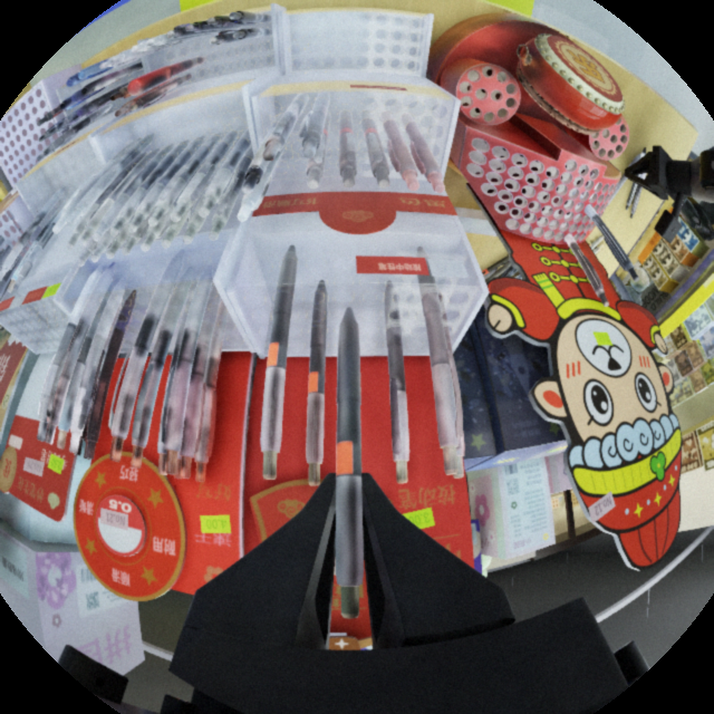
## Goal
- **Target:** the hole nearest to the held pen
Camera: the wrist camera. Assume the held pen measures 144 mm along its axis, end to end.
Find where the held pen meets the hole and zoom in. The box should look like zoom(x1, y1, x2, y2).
zoom(300, 250, 420, 370)
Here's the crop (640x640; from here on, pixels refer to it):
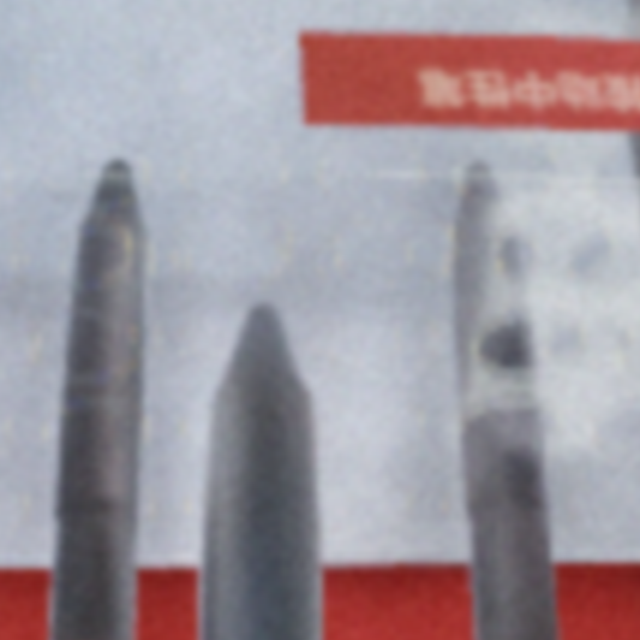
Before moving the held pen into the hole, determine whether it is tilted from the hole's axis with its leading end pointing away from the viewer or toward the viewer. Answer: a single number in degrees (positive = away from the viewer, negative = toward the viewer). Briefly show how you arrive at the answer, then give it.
If it were straight, the held pen would be seen about 51° from end-on
It's seen about 44° from end-on
Its tail end leans 51 - 44 = 7° toward the viewer, so its leading end points away from the viewer
Answer: 7
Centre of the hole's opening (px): [232, 254]
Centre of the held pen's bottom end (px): [262, 311]
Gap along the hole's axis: 9.1 mm
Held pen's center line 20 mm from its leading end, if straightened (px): [265, 474]
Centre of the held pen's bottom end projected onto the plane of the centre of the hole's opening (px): [261, 244]
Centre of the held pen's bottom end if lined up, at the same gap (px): [232, 320]
